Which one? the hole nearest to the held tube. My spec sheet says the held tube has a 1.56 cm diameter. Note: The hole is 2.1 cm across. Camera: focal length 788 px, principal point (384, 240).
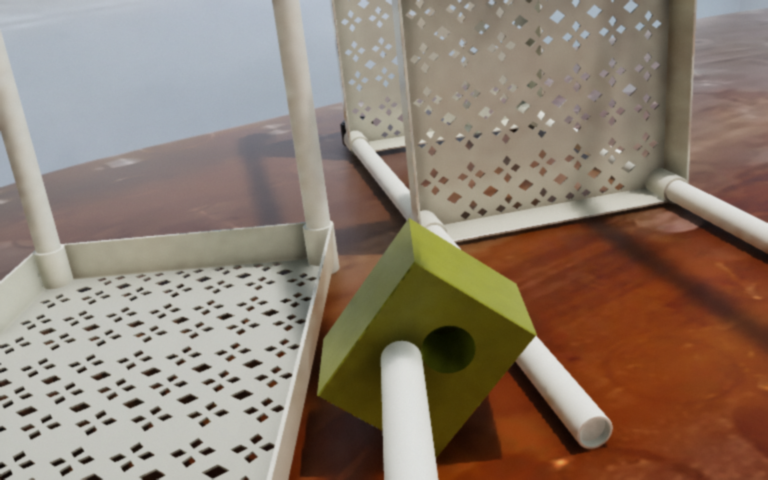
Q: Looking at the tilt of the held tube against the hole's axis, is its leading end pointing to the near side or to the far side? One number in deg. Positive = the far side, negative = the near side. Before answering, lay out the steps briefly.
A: If it were straight, the held tube would be seen about 30° from end-on
It's seen about 28° from end-on
Its tail end leans 30 - 28 = 2° to the near side, so its leading end points to the far side
Final answer: +2

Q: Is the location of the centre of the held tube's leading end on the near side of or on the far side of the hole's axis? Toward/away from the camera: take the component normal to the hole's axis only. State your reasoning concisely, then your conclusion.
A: Leading end at (401, 359), hole at (448, 349)
Gap along the axis ≈ 6.7 mm
Pushed straight in, it lands at (400, 350)
Its miss has a component of 5.4 px to the near side
Scale that way ≈ 2.26 px/mm
Offset = 5.4 / 2.26 = 2.4 mm
Final answer: Near side

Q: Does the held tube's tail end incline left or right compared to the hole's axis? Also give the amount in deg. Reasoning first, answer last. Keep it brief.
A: Leading end at (401, 359)
50 mm back along its center line: (407, 433)
If it were straight, that would be at (406, 439)
The difference has a component of 1.3 px right
At about 3.13 px/mm, that's 1.3 / 3.13 = 0.4 mm
Its tail end leans asin(0.4 / 50) = 0° that way
Final answer: 0 degrees
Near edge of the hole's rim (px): (445, 326)
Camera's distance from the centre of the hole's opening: 30.9 cm
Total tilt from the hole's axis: 3 degrees
